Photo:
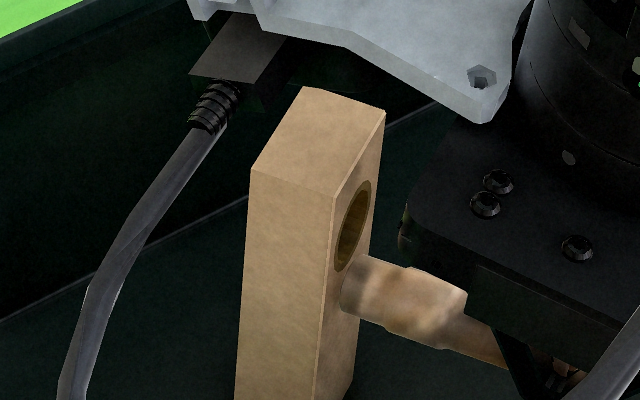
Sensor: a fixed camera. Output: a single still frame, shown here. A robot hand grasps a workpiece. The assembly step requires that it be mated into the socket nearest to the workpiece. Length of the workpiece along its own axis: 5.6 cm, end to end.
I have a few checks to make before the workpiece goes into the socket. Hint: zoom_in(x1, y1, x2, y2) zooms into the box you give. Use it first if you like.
zoom_in(250, 60, 590, 400)
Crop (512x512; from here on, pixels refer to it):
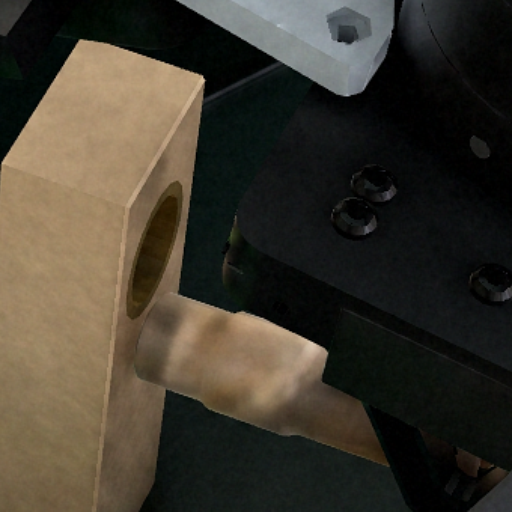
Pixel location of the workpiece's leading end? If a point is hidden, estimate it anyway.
(149, 334)
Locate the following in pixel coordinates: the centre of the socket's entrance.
(154, 250)
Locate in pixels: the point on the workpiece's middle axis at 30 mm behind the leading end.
(332, 398)
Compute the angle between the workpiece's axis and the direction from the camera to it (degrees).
78°
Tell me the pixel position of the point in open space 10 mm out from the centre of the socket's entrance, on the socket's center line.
(215, 271)
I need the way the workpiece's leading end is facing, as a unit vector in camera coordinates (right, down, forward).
[-0.92, -0.32, 0.24]
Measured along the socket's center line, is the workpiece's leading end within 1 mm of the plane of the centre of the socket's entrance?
No
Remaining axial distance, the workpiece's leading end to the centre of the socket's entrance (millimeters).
4 mm
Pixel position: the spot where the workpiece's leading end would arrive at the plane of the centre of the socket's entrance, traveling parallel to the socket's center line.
(128, 326)
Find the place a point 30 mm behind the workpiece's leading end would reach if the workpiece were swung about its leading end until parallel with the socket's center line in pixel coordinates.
(332, 399)
